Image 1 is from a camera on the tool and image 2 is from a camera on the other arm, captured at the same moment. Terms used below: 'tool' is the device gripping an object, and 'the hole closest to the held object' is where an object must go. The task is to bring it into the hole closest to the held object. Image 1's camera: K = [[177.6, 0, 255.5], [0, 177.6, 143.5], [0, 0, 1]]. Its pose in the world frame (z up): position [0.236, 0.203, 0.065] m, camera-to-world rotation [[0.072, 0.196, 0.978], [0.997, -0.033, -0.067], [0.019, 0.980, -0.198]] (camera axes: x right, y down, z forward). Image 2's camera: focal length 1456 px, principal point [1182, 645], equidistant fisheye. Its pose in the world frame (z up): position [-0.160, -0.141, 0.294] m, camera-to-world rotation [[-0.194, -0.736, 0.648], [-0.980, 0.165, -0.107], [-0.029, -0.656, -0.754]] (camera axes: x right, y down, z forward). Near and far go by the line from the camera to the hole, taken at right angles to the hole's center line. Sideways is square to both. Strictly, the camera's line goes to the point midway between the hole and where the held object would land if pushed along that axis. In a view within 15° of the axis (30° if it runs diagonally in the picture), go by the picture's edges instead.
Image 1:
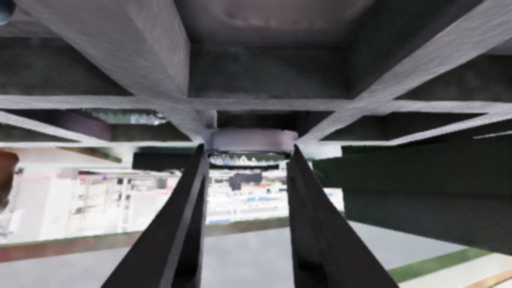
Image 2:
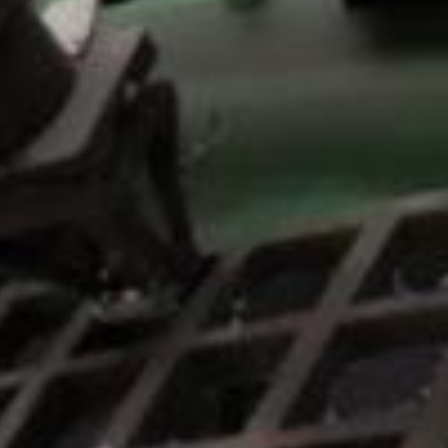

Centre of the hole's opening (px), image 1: [260, 130]
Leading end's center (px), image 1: [248, 135]
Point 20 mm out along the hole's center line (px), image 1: [261, 165]
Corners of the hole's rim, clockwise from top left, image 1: [192, 109], [337, 110], [296, 141], [216, 141]
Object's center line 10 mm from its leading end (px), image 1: [248, 153]
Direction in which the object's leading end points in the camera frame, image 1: [-0.02, -0.96, 0.27]
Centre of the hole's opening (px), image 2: [144, 304]
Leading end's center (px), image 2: [154, 294]
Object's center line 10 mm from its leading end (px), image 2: [144, 276]
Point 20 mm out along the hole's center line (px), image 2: [125, 265]
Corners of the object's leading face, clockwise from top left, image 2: [139, 274], [205, 264], [170, 316], [104, 326]
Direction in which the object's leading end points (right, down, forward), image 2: [0.02, 0.60, 0.80]
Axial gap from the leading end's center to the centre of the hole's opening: 3.1 mm
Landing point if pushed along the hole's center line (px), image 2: [157, 300]
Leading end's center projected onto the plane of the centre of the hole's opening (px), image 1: [248, 130]

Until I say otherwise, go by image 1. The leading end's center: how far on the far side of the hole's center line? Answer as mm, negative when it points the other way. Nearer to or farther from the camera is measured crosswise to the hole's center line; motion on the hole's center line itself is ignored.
0.3

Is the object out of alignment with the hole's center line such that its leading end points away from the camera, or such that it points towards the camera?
Away

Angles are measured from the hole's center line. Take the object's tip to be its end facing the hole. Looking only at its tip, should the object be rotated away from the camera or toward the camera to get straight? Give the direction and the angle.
Toward the camera, 4.4°

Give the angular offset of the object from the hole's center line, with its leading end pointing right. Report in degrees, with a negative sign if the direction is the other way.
-0.3

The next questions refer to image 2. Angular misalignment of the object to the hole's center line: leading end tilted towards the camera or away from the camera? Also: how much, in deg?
Away, 3.3 degrees

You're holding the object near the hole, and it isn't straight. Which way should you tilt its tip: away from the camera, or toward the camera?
toward
